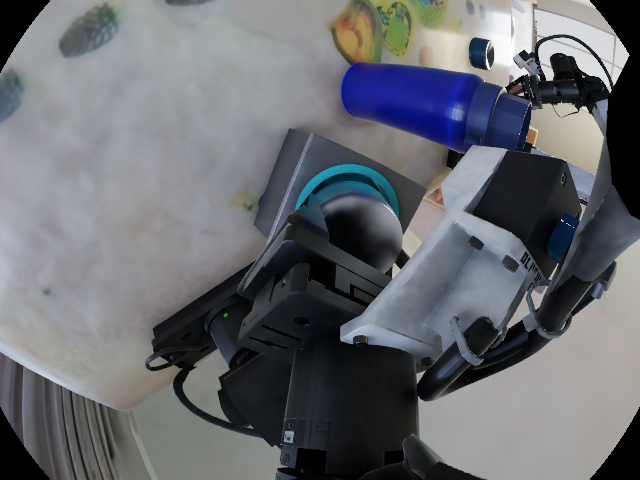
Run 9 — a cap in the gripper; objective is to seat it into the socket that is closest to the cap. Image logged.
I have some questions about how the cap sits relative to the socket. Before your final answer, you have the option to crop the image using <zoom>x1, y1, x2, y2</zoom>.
<zoom>240, 110, 440, 310</zoom>
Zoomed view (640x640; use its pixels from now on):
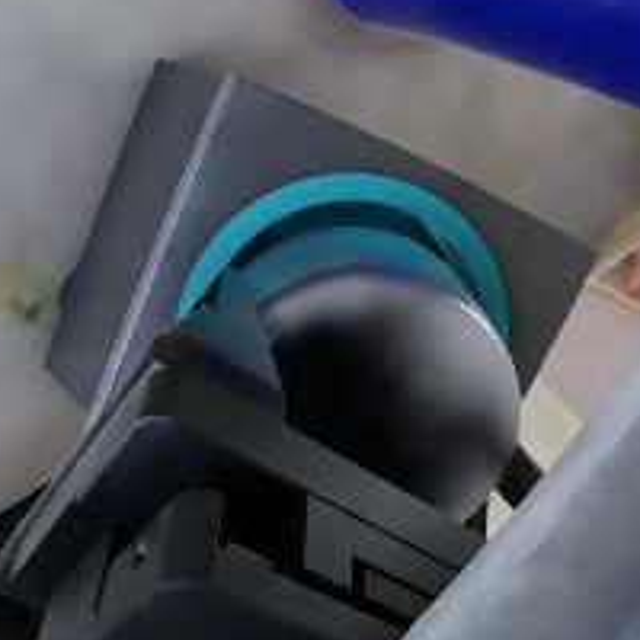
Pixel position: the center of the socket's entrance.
(348, 346)
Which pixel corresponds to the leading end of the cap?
(341, 365)
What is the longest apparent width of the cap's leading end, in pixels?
284
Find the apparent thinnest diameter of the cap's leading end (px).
253
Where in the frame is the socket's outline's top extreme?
(353, 199)
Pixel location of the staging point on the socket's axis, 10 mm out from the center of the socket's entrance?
(356, 359)
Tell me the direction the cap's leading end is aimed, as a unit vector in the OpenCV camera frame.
[-0.07, -0.48, 0.87]
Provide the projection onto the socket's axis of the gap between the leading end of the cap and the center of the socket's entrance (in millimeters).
5
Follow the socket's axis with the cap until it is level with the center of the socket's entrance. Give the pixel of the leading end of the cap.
(337, 358)
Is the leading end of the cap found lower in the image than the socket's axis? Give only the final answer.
Yes
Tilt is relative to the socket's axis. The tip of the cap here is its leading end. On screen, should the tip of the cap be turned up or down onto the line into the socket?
down
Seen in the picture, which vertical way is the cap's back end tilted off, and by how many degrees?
Down, 6°
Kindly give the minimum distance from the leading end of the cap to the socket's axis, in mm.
4
